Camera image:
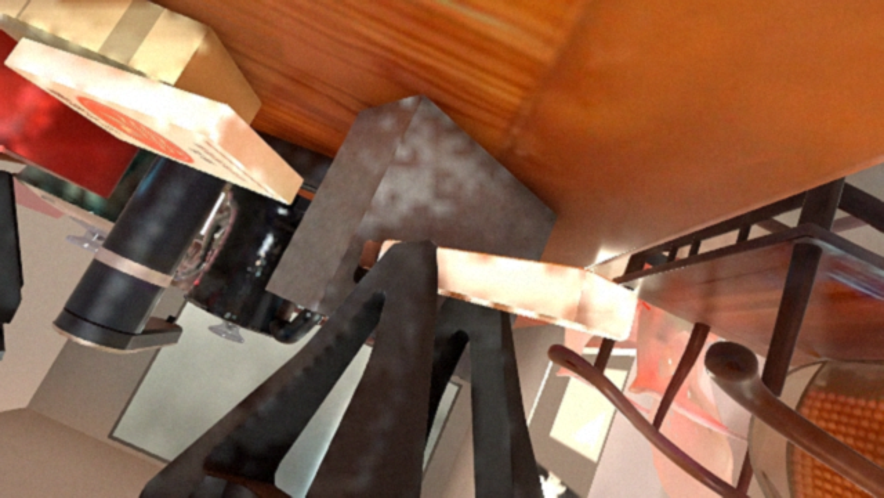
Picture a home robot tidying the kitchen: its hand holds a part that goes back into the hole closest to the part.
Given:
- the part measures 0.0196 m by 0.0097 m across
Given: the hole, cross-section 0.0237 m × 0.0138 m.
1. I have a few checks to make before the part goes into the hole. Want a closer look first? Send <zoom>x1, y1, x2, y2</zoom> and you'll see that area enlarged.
<zoom>270, 80, 580, 390</zoom>
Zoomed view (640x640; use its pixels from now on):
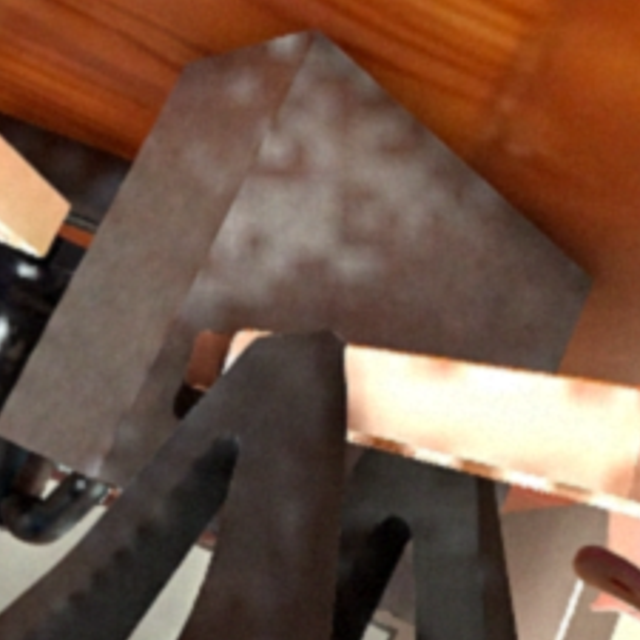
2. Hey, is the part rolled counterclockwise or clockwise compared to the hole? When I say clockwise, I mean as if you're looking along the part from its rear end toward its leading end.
Counterclockwise
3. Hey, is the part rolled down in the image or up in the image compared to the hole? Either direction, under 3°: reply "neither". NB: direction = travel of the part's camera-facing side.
Down
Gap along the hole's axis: 3.9 mm
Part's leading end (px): (241, 373)
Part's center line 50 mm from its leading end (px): (507, 429)
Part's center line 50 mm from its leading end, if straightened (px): (500, 427)
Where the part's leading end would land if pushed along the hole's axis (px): (226, 370)
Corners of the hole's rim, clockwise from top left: (210, 325), (327, 396), (290, 478), (167, 413)
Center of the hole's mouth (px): (251, 404)
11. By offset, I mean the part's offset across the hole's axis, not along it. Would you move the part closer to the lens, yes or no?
No
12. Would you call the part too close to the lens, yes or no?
Yes
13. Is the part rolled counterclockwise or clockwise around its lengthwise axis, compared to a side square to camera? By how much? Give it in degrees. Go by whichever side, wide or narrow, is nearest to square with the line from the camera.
Clockwise, 6.1°
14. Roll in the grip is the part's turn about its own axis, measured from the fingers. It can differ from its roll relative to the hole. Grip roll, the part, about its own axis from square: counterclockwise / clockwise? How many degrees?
Counterclockwise, 11.2°
